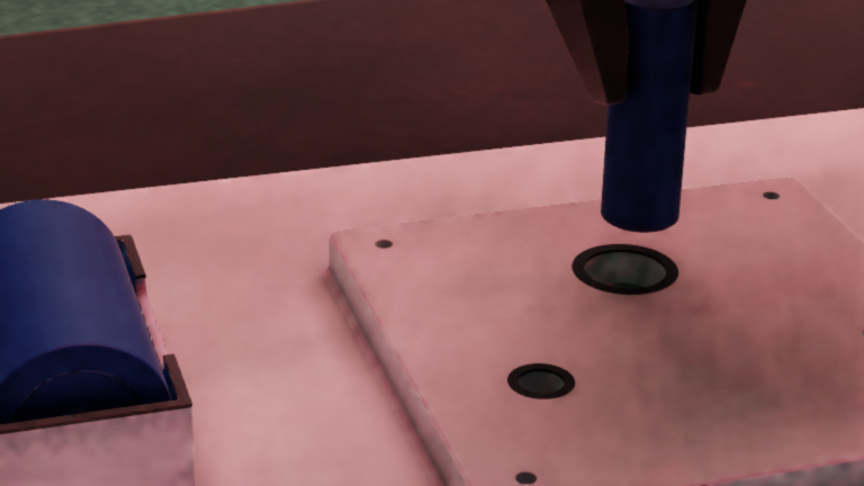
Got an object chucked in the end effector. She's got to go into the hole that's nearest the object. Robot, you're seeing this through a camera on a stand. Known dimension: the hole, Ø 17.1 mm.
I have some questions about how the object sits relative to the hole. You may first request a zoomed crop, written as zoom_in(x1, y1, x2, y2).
zoom_in(430, 0, 820, 390)
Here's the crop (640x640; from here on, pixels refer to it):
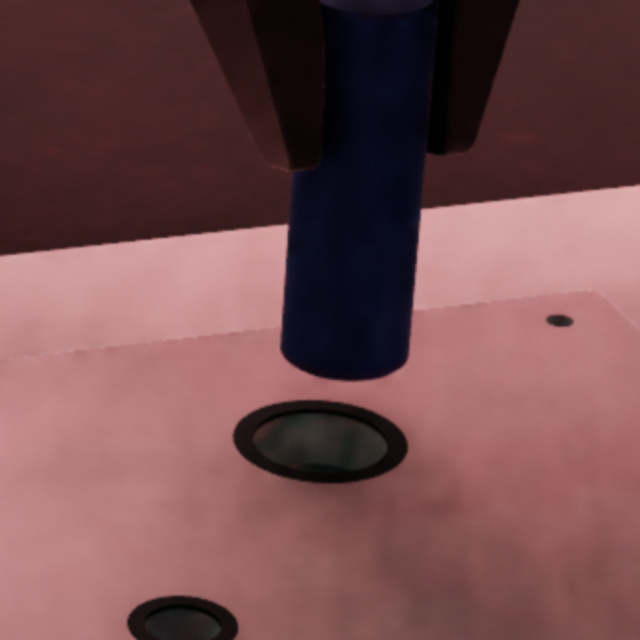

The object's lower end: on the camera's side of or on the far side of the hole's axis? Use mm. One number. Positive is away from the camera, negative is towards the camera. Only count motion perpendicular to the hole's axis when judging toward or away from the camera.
+8.0

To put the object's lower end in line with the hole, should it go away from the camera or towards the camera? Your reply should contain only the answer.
Towards
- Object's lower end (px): (344, 354)
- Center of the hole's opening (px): (320, 440)
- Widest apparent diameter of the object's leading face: 128 px
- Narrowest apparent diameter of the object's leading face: 56 px
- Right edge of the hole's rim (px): (388, 445)
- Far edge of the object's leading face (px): (346, 326)
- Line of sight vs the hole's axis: 61.9°
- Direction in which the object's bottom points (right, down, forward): [-0.02, 0.89, 0.45]
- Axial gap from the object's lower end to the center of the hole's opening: 8.5 mm
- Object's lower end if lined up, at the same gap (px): (324, 381)
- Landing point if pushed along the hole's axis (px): (339, 412)
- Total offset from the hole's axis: 8.3 mm
